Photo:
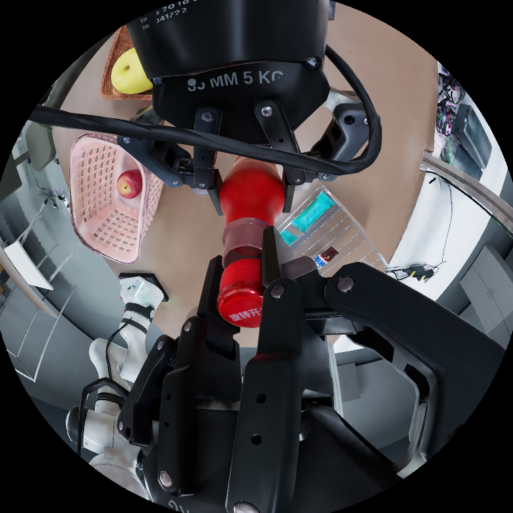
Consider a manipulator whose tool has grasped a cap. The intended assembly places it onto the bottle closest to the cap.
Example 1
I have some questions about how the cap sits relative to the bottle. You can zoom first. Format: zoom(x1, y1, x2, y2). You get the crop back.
zoom(190, 200, 320, 330)
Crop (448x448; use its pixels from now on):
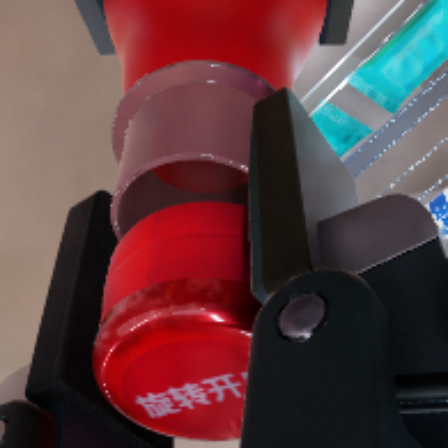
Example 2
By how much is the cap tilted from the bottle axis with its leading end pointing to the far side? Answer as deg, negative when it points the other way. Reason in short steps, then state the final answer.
If it were straight, the cap would be seen about 50° from end-on
It's seen about 45° from end-on
Its back end leans 50 - 45 = 5° to the near side, so its leading end points to the far side
Answer: 5
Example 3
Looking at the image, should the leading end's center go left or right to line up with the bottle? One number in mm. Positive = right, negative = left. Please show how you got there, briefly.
Leading end at (210, 278), bottle at (197, 224)
Gap along the axis ≈ 2.9 mm
Pushed straight on, it lands at (211, 263)
Its miss has a component of 16.5 px right
Scale that way ≈ 7.26 px/mm
Offset = 16.5 / 7.26 = 2.3 mm
Answer: -2.3
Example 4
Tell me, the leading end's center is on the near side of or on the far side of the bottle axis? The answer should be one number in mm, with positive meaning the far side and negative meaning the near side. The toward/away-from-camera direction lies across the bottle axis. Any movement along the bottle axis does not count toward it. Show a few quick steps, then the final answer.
Leading end at (210, 278), bottle at (197, 224)
Gap along the axis ≈ 2.9 mm
Pushed straight on, it lands at (211, 263)
Its miss has a component of 37.9 px to the far side
Scale that way ≈ 4.97 px/mm
Offset = 37.9 / 4.97 = 7.6 mm
Answer: 7.6
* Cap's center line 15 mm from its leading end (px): (207, 364)
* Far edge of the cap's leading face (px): (206, 341)
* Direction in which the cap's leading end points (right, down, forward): [0.01, -0.61, 0.79]
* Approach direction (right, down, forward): [0.02, -0.67, 0.74]
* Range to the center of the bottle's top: 8.4 cm
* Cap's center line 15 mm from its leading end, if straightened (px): (206, 370)
